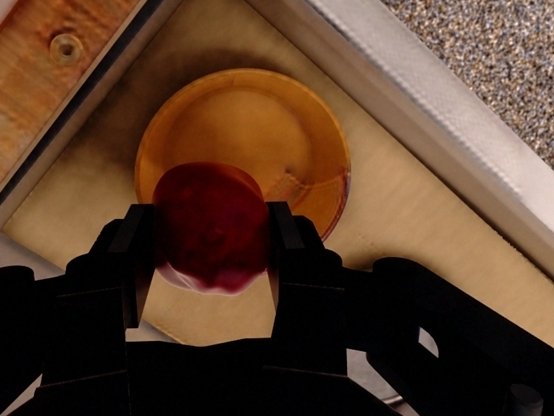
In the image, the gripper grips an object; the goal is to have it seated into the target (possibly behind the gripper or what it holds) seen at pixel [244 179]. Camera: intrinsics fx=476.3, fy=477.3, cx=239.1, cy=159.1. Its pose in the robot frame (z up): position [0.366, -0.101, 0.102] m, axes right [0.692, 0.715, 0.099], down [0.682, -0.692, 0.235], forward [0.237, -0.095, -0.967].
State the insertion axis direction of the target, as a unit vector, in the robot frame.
[0.00, 0.00, -1.00]

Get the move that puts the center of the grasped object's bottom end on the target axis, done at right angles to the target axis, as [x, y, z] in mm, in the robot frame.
[3.0, 17.7, 0.0]

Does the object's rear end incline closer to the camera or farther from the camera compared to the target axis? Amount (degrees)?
1.2° farther

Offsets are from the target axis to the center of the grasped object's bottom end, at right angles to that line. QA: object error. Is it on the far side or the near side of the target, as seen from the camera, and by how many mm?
Far side, 6.8 mm

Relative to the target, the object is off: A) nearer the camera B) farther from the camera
B

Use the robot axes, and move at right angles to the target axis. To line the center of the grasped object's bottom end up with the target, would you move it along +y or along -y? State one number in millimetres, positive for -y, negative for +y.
-17.7

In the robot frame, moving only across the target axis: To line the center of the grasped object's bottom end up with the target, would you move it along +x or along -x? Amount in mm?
3.0 mm +x

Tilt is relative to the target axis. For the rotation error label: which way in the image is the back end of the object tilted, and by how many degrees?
Right, 4.5°

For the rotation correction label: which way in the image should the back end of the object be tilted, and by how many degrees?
Left, 4.5°

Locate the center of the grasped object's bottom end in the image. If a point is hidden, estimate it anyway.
[206, 212]

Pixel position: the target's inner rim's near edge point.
[222, 76]

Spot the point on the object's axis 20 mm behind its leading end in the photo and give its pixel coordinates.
[213, 234]

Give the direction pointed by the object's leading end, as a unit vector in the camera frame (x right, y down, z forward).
[-0.18, -0.24, 0.96]

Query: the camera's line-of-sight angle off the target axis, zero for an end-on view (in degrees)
17.2

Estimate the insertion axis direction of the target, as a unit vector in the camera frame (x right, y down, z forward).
[-0.10, -0.24, 0.97]

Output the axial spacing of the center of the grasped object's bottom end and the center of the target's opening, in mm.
7.6

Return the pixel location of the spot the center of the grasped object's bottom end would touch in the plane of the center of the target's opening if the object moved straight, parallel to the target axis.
[205, 206]

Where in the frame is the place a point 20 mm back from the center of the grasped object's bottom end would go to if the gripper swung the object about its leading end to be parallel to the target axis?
[208, 234]
